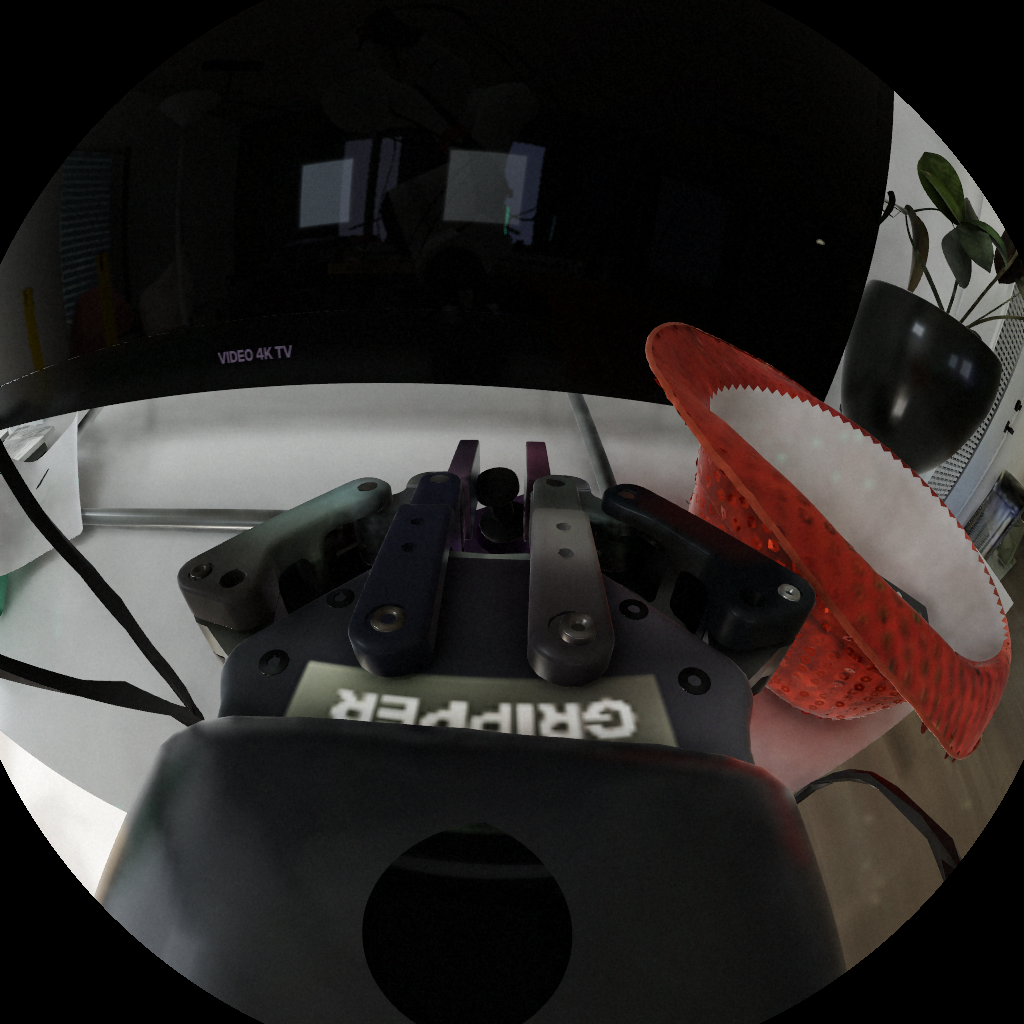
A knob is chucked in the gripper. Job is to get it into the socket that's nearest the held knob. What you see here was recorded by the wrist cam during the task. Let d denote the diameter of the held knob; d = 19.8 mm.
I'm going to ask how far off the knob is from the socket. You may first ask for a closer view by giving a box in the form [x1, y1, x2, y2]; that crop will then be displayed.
[440, 450, 560, 570]
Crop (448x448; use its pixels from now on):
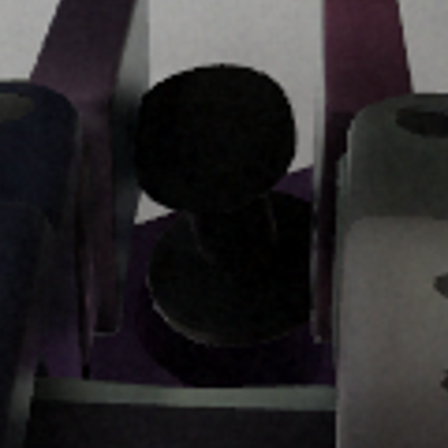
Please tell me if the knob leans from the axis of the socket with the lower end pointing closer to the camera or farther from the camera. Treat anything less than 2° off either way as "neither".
Farther
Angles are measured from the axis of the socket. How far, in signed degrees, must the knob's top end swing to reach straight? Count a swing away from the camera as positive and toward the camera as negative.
+5.6°
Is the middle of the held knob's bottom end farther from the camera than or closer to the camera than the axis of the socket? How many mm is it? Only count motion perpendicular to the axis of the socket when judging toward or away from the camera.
1.7 mm farther
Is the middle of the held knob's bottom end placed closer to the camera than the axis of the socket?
No
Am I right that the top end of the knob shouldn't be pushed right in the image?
No
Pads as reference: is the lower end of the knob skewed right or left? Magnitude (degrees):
11.2° right
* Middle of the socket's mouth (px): x=238, y=318
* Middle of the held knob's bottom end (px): x=246, y=276
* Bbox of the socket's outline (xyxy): [134, 247, 342, 396]
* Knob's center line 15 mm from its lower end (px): x=219, y=170
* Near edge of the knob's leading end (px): x=238, y=351
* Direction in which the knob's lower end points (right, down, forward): [0.17, 0.69, 0.70]
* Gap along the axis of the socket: 4.5 mm
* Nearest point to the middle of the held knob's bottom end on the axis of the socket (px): x=243, y=287
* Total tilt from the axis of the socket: 16.7°
